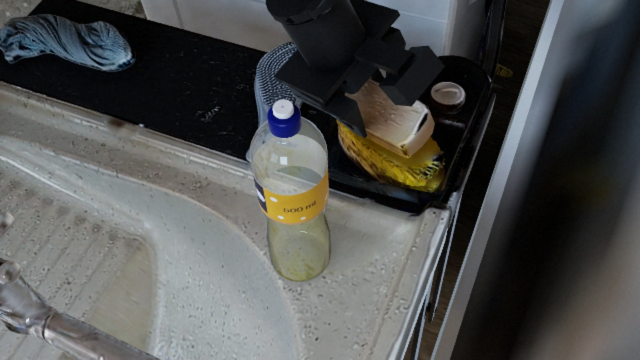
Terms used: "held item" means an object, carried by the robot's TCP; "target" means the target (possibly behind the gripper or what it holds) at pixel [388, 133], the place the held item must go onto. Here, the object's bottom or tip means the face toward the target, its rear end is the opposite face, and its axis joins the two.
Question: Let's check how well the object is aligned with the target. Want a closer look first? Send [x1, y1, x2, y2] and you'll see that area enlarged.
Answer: [310, 70, 470, 230]
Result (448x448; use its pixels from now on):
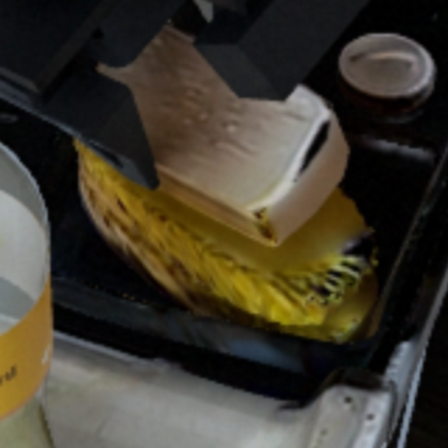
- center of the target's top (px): (219, 178)
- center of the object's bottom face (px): (221, 150)
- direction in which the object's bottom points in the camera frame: [0.32, 0.47, 0.82]
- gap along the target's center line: 17 mm
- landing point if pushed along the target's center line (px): (219, 180)
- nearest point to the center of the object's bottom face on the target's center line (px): (221, 147)
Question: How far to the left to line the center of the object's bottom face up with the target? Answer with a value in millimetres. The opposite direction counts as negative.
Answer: 0
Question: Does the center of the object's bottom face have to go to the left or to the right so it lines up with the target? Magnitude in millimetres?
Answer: 0 mm
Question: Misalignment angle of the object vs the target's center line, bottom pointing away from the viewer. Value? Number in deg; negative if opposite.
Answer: +6
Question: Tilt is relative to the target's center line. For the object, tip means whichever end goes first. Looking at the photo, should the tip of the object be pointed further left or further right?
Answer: It should be pointed further left.
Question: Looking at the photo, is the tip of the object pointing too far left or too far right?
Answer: It's pointing too far right.
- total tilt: 16 deg
